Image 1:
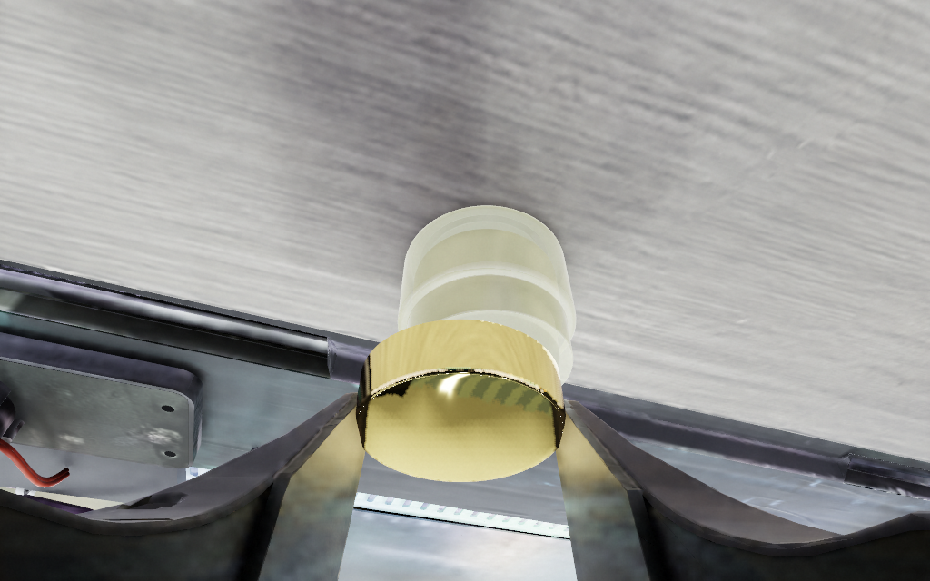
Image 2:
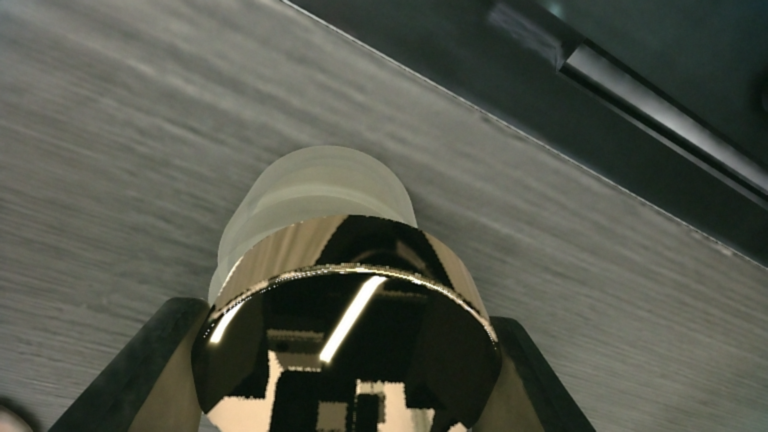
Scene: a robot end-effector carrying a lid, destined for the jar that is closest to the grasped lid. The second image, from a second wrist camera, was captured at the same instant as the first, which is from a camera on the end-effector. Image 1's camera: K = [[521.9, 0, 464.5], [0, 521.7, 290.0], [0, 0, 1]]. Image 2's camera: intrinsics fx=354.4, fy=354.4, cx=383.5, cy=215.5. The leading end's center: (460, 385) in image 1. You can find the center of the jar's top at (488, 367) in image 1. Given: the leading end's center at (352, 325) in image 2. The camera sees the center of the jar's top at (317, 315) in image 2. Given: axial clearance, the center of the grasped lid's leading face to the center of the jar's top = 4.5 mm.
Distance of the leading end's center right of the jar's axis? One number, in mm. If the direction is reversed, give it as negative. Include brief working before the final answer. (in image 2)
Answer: Leading end at (352, 325), jar at (317, 315)
Gap along the axis ≈ 4.5 mm
Pushed straight on, it lands at (353, 310)
Its miss has a component of 34.7 px right
Scale that way ≈ 4.41 px/mm
Offset = 34.7 / 4.41 = 7.9 mm
Answer: 7.9

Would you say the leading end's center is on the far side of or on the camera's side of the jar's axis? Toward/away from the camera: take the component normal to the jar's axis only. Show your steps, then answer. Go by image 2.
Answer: Image 2: leading end at (352, 325), jar at (317, 315)
Image 1: leading end at (460, 385), jar at (488, 367)
Let g be the gap along the axis, d the offset away from image 2's camera, and s the offset to the right in image 2
s ≈ 7.9 mm
In image 2 it looks 1.3 mm out along the axis: 0.71 g + 0.71 d - 0.05 s = 1.3
In image 1 it looks 4.5 mm out along the axis: 0.8 g - 0.6 d - 0.04 s = 4.5
Solving: g = 4.5 mm, d = -2.1 mm
Answer: Camera's side
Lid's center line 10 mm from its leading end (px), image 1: (460, 416)
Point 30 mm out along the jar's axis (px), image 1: (492, 467)
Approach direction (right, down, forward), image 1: [0.00, -0.70, 0.71]
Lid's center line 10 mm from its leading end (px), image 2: (351, 364)
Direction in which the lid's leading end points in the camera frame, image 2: [-0.05, -0.49, 0.87]
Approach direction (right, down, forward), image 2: [-0.05, -0.49, 0.87]
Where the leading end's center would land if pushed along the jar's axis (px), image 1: (460, 372)
